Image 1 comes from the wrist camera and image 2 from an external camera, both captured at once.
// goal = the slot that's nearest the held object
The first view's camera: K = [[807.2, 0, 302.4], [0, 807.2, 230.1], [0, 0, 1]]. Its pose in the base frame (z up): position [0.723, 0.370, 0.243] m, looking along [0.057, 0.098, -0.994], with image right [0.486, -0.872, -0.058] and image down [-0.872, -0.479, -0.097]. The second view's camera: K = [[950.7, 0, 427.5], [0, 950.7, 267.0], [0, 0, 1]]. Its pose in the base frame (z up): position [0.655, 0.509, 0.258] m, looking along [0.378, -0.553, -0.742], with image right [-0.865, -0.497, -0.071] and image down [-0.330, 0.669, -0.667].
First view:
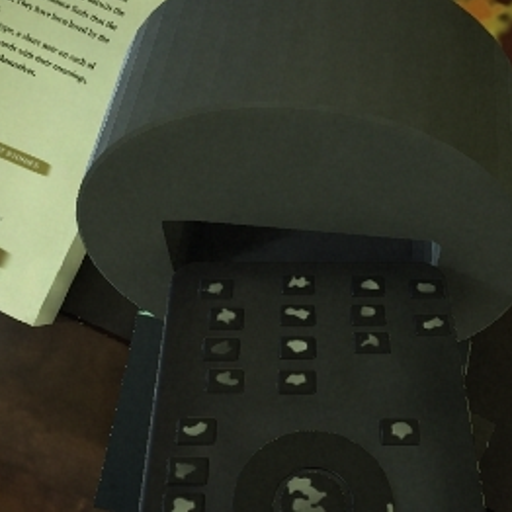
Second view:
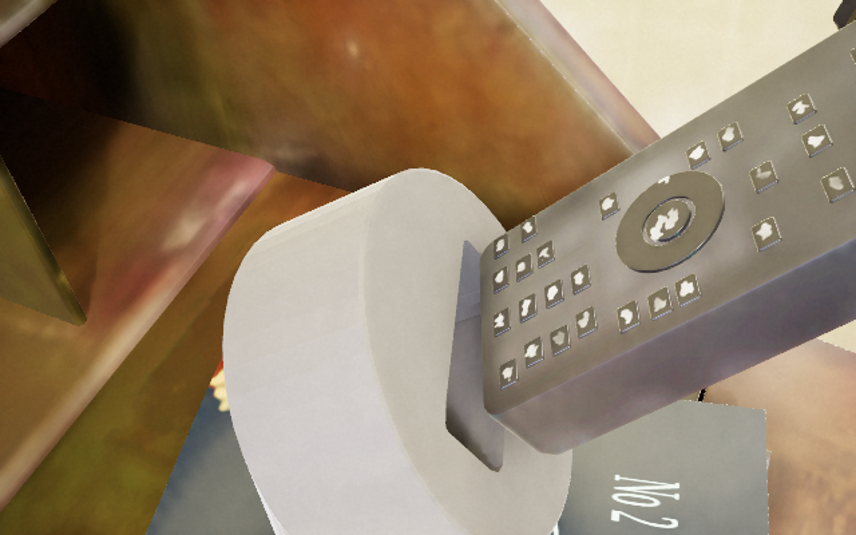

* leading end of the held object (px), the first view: (308, 292)
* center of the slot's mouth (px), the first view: (299, 263)
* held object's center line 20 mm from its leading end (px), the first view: (309, 369)
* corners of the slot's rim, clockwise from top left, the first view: (159, 217), (442, 241), (427, 305), (176, 281)
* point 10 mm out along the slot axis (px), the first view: (294, 302)
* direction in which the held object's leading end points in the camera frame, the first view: [-0.01, -0.73, 0.68]
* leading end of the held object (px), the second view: (507, 351)
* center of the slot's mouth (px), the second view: (482, 352)
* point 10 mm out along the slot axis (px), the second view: (516, 341)
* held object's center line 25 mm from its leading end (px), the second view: (589, 307)
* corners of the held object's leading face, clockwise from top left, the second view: (476, 253), (528, 298), (540, 460), (481, 416)
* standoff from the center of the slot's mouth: 4.2 mm
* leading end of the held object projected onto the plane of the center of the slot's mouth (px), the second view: (493, 355)
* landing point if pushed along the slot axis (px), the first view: (310, 276)
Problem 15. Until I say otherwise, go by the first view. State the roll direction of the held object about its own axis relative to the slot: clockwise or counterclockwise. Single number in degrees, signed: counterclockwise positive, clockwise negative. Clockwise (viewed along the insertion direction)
0
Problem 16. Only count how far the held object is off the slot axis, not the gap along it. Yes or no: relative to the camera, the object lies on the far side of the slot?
Yes
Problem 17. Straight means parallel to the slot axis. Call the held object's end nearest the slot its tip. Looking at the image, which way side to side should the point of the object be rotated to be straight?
Right
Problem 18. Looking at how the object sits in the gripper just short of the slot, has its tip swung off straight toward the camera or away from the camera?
Its tip has swung 8° away from the camera.
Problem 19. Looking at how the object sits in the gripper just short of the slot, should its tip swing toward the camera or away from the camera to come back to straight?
Its tip should swing 8° toward the camera.
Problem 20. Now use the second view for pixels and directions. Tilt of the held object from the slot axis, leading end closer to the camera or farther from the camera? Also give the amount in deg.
1° farther
